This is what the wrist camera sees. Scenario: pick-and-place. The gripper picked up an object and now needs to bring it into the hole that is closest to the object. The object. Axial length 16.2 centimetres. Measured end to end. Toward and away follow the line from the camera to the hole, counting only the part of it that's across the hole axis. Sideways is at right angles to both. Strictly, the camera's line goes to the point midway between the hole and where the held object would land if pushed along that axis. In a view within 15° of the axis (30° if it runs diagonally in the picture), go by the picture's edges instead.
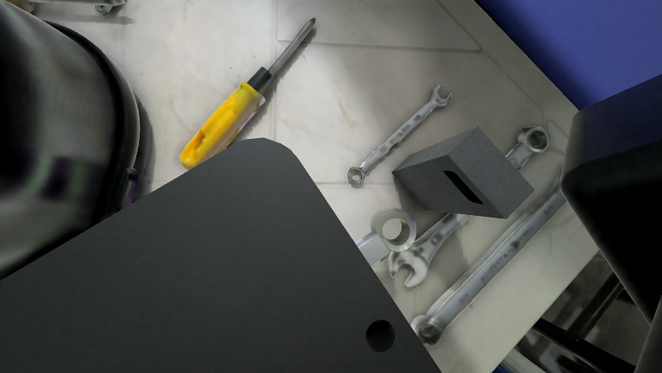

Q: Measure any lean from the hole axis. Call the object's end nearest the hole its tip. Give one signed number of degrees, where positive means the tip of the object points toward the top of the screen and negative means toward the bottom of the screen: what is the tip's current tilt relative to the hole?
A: -9

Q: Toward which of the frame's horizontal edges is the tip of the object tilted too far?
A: Toward the bottom edge

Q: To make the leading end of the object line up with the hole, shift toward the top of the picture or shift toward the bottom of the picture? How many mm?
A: Down, 7.4 mm

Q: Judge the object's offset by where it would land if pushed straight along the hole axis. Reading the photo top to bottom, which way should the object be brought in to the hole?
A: Toward the bottom
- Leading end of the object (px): [410, 217]
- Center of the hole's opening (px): [462, 187]
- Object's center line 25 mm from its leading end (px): [373, 243]
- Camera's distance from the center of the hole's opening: 14.9 cm
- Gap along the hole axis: 31.9 mm
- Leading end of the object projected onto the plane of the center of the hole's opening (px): [451, 177]
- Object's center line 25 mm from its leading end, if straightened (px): [377, 249]
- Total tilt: 9°
